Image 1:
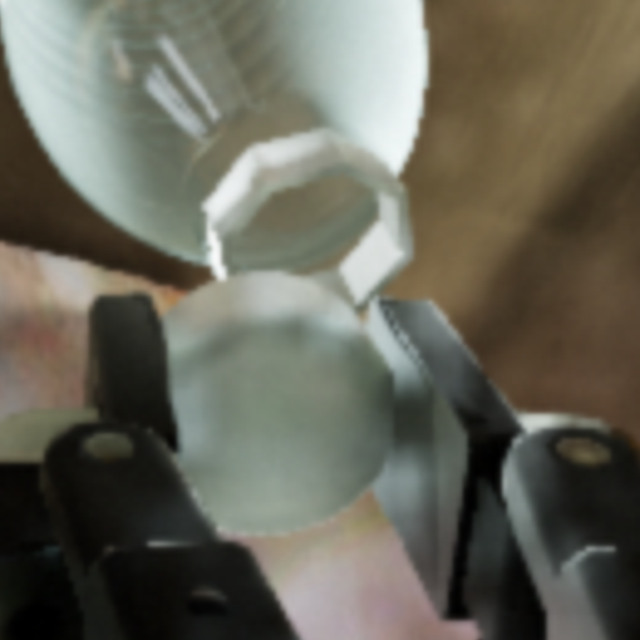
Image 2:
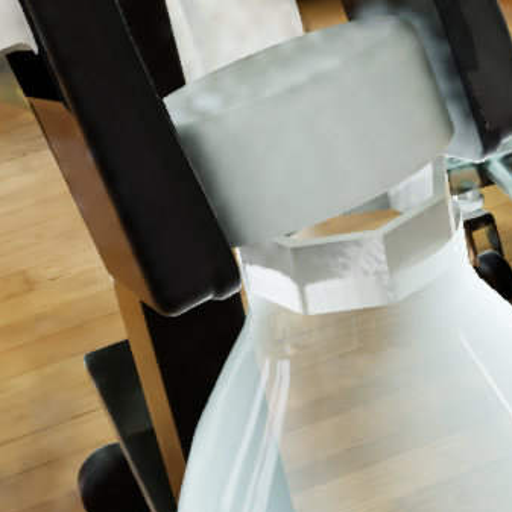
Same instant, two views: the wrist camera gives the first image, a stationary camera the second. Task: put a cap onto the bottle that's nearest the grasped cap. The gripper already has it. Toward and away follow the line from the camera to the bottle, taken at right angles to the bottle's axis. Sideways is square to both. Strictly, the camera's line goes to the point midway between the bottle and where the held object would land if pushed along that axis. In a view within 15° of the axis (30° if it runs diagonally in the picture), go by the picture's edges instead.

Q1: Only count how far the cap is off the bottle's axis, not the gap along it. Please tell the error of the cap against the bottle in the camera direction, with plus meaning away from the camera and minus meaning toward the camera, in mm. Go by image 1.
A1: +8.4 mm

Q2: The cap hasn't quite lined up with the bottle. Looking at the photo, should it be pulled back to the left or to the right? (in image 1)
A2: It should be pulled back to the right.

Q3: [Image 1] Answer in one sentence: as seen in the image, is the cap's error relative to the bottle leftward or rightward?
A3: Its error is leftward.

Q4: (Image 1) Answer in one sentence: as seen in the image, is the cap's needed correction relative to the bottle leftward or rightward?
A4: Its needed correction is rightward.

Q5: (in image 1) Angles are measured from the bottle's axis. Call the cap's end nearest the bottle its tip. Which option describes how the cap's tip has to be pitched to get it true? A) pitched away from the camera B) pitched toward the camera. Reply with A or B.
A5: B

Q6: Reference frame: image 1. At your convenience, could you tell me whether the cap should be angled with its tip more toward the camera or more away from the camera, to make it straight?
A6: Toward

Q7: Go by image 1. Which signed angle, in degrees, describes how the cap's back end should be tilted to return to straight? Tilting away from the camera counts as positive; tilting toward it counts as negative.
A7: +15°
